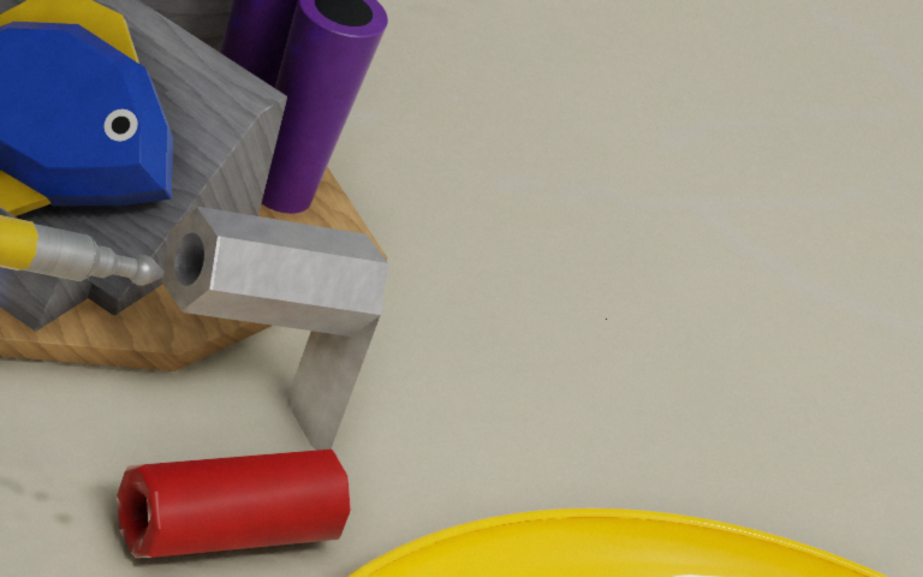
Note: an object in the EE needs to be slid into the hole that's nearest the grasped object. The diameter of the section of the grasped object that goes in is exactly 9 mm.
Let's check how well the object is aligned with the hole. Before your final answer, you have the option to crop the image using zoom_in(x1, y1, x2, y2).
zoom_in(30, 140, 240, 350)
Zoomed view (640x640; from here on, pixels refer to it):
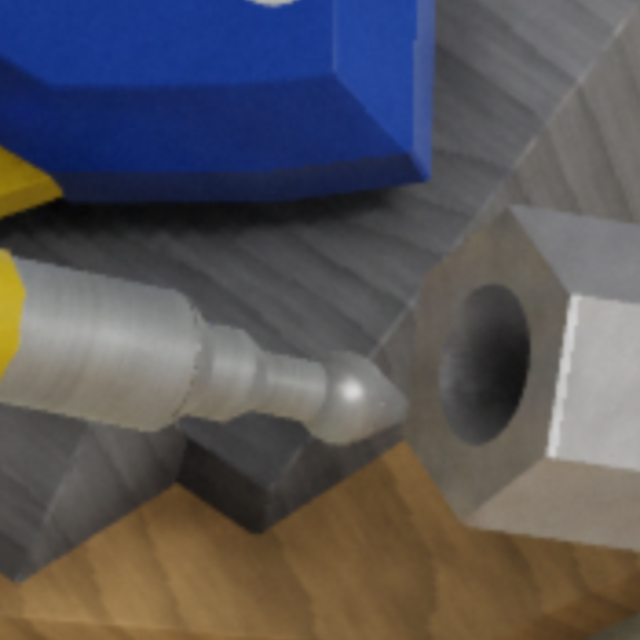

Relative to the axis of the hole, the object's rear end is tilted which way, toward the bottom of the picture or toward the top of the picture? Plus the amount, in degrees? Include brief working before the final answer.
Leading end at (402, 410)
20 mm back along its center line: (129, 354)
If it were straight, that would be at (133, 370)
The difference has a component of 14.8 px toward the top of the picture
At about 15.95 px/mm, that's 14.8 / 15.95 = 0.9 mm
Its rear end leans asin(0.9 / 20) = 3° that way, so its leading end points toward the bottom of the picture
Answer: up, 3 degrees

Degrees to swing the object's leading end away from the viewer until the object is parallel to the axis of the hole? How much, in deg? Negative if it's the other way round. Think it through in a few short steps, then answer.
Leading end at (402, 410)
20 mm back along its center line: (129, 354)
If it were straight, that would be at (133, 370)
The difference has a component of 6.7 px away from the viewer
At about 8.15 px/mm, that's 6.7 / 8.15 = 0.8 mm
Its rear end leans asin(0.8 / 20) = 2° that way, so its leading end points toward the viewer
Answer: 2

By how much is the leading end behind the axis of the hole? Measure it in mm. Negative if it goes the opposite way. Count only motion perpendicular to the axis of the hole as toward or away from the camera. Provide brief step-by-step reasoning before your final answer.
Leading end at (402, 410), hole at (484, 364)
Gap along the axis ≈ 6.2 mm
Pushed straight in, it lands at (483, 422)
Its miss has a component of 7.8 px toward the viewer
Scale that way ≈ 8.37 px/mm
Offset = 7.8 / 8.37 = 0.9 mm
Answer: -0.9
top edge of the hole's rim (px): (497, 283)
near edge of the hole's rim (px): (528, 371)
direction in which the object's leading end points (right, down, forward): [0.81, 0.17, 0.56]
